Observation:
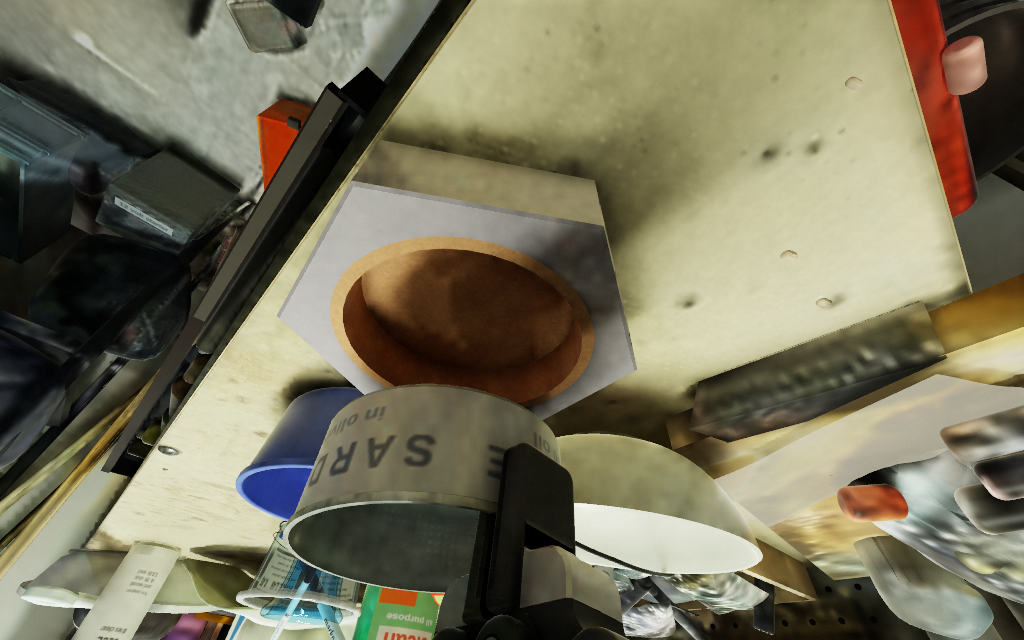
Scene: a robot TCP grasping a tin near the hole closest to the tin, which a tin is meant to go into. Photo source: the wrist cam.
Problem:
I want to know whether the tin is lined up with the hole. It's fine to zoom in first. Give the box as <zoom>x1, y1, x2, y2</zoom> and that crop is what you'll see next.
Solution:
<zoom>200, 60, 780, 640</zoom>
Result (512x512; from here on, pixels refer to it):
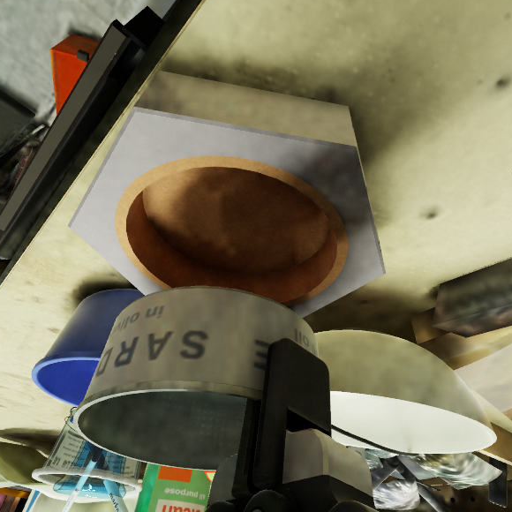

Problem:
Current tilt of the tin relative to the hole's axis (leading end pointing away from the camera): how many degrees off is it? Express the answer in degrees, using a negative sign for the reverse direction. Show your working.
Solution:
Leading end at x=218, y=344
30 mm back along its center line: x=206, y=423
If it were straight, that would be at x=203, y=425
The difference has a component of 1.3 px toward the camera
At about 0.78 px/mm, that's 1.3 / 0.78 = 1.7 mm
Its rear end leans asin(1.7 / 30) = 3° that way, so its leading end points away from the camera
So: 3

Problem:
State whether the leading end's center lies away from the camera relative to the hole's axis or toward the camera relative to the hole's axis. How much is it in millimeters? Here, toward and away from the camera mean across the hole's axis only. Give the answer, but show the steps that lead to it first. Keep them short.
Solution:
Leading end at x=218, y=344, hole at x=232, y=251
Gap along the axis ≈ 25.7 mm
Pushed straight in, it lands at x=227, y=291
Its miss has a component of 40.4 px away from the camera
Scale that way ≈ 1.36 px/mm
Offset = 40.4 / 1.36 = 29.7 mm
So: away, 29.7 mm

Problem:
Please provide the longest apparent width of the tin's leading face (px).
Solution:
200 px

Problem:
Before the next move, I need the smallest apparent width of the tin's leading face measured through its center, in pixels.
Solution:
99 px

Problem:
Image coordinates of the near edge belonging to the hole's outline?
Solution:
x=247, y=168

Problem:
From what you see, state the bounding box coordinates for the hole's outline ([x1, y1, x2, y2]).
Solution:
[126, 167, 337, 306]

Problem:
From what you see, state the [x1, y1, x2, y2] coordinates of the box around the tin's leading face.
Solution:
[116, 284, 315, 385]

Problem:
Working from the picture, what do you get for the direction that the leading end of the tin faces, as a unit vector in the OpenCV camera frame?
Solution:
[0.02, -0.68, 0.73]
